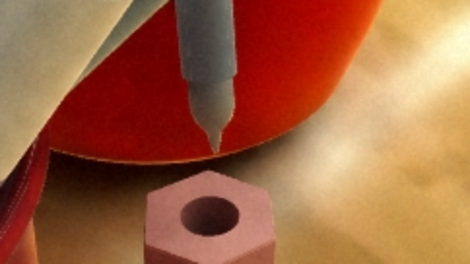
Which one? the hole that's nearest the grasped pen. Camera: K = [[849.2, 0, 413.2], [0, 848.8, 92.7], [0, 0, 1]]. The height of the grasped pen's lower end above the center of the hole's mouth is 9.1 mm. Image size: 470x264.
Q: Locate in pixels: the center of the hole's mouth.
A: (210, 215)
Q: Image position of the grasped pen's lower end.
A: (215, 152)
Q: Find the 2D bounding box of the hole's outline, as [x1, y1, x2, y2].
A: [180, 196, 239, 236]
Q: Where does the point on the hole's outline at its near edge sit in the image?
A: (209, 236)
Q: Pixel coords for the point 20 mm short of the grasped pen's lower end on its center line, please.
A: (206, 35)
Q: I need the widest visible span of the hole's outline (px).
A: 60 px
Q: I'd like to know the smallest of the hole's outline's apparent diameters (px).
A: 40 px
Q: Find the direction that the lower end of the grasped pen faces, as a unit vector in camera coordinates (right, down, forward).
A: [-0.03, 0.90, 0.43]
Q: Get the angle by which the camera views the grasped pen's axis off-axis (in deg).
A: 61 degrees
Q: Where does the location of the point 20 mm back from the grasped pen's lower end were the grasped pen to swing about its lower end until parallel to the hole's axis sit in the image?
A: (219, 45)
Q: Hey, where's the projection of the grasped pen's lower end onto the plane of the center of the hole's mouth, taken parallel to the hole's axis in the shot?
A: (214, 195)
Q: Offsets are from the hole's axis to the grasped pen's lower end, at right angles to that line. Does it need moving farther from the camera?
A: No.
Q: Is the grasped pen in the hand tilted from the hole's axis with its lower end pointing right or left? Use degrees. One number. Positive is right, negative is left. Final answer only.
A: 6
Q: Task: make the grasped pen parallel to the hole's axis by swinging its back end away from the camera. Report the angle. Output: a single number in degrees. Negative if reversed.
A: -10
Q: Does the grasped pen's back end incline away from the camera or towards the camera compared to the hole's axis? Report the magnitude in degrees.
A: Away, 10 degrees
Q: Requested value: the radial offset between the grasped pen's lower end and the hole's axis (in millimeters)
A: 4.8 mm
